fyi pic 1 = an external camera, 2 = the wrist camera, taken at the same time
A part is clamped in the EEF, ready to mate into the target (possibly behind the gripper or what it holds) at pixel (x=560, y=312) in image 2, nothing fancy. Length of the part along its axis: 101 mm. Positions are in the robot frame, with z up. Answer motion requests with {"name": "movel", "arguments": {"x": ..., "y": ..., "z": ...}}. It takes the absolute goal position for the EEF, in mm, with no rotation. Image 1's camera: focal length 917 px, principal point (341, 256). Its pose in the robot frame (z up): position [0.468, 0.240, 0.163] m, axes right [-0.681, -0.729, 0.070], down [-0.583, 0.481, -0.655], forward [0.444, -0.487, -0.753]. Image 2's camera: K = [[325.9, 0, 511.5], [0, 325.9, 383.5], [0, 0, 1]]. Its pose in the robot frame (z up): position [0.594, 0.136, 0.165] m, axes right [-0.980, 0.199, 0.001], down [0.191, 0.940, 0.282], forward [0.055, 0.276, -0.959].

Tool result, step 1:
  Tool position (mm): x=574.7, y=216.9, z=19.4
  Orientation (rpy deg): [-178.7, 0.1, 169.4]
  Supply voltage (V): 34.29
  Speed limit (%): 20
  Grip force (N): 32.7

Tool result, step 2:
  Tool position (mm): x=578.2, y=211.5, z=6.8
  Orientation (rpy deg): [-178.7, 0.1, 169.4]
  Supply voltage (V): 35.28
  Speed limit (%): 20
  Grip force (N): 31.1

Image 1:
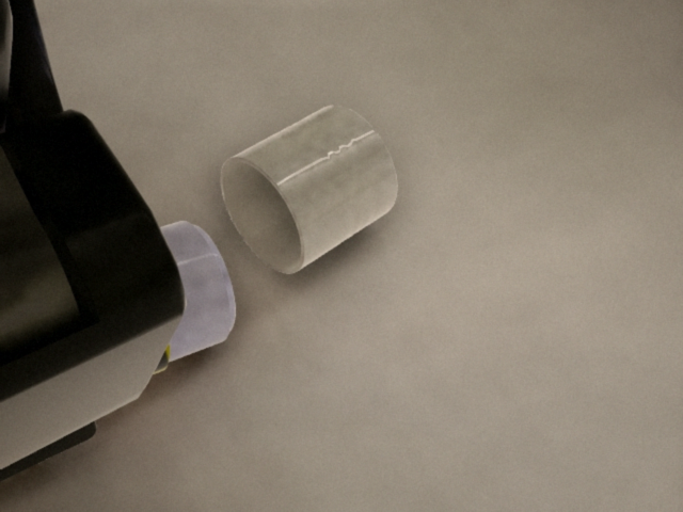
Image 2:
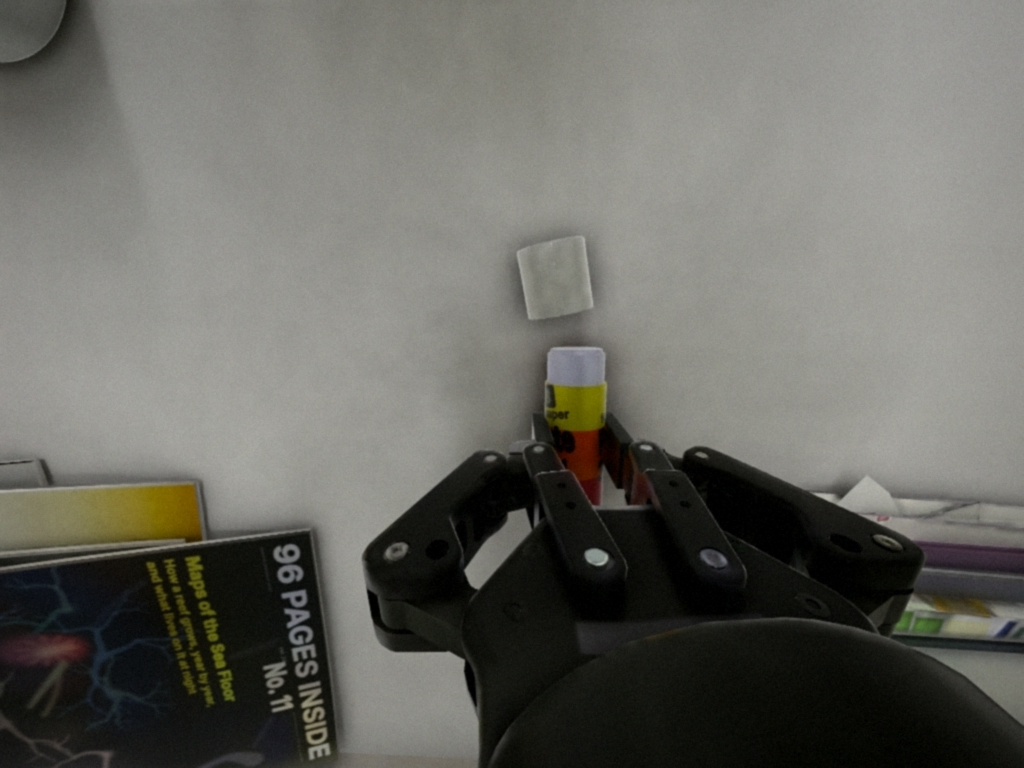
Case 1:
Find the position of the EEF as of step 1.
x=574.7, y=216.9, z=19.4
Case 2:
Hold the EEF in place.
{"name": "movel", "arguments": {"x": 578.2, "y": 211.5, "z": 6.8}}
